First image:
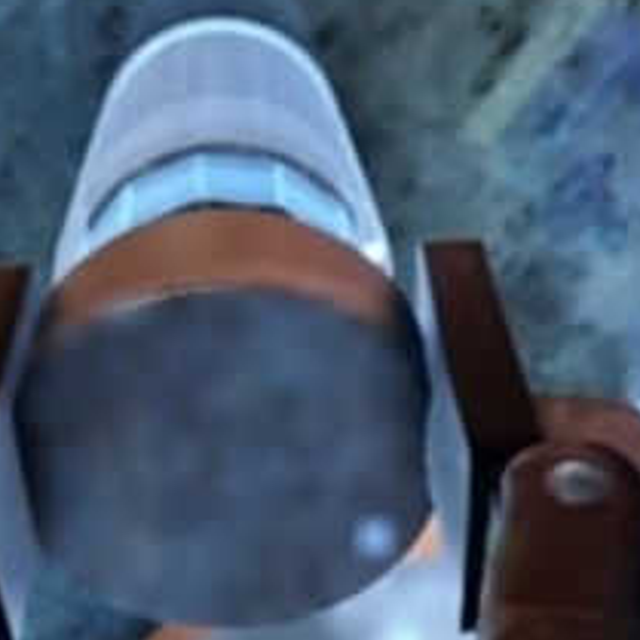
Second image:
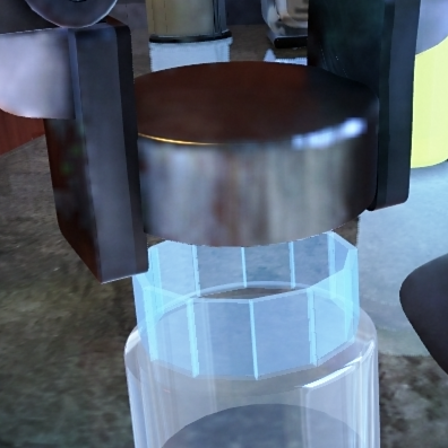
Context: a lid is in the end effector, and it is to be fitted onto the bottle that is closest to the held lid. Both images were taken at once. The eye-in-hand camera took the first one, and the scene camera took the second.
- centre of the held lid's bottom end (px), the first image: [227, 386]
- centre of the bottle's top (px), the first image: [224, 339]
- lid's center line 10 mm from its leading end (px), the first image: [226, 443]
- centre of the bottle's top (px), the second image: [245, 257]
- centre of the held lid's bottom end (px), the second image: [241, 188]
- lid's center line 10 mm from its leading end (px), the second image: [239, 129]
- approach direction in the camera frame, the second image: [0.05, 0.96, 0.28]
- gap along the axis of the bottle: 11.9 mm
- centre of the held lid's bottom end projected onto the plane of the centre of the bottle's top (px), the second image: [246, 257]
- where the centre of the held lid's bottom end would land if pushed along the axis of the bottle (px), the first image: [226, 339]
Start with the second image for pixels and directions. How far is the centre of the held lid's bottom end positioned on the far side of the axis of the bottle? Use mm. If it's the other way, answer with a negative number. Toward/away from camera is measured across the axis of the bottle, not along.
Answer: 0.0
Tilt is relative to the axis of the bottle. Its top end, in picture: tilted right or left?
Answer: right
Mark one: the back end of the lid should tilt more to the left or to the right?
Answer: left
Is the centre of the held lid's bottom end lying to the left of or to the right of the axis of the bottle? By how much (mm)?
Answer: 0.2 mm right
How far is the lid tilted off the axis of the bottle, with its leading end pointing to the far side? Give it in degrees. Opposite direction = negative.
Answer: +8
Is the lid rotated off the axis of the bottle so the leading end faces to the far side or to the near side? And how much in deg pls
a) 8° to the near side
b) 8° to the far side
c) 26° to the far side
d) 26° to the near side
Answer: b
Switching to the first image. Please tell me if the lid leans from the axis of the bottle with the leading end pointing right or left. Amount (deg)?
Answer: 1° right
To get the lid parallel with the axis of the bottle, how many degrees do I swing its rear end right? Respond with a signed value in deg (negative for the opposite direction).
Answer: +1
